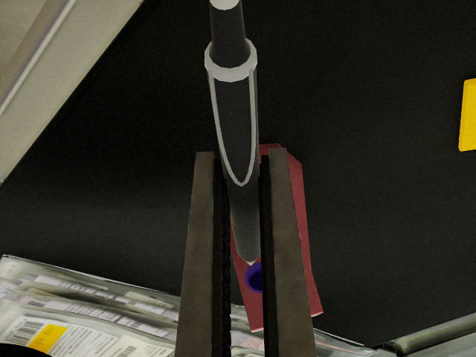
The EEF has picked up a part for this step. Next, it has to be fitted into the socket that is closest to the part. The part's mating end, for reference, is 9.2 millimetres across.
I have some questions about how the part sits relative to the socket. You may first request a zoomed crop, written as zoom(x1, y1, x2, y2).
zoom(210, 210, 310, 310)
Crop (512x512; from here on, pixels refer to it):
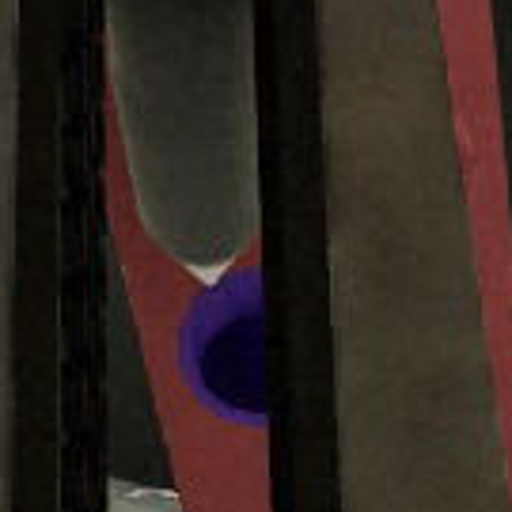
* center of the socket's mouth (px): (256,346)
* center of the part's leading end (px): (209,280)
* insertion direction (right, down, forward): [0.05, 0.29, 0.96]
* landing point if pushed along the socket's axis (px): (212,293)

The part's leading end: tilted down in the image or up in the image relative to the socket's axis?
down

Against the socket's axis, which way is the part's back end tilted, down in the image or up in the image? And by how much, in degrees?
up, 9 deg

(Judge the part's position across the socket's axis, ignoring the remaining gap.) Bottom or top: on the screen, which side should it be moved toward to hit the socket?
bottom

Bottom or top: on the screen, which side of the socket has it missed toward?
top
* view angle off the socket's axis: 6 deg
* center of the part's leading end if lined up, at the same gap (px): (256,335)
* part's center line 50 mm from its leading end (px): (185,43)

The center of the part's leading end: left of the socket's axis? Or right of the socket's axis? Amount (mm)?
left, 3.5 mm

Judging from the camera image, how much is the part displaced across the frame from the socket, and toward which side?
3.5 mm toward the left
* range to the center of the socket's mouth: 22.2 cm
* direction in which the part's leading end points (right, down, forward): [0.05, 0.43, 0.90]
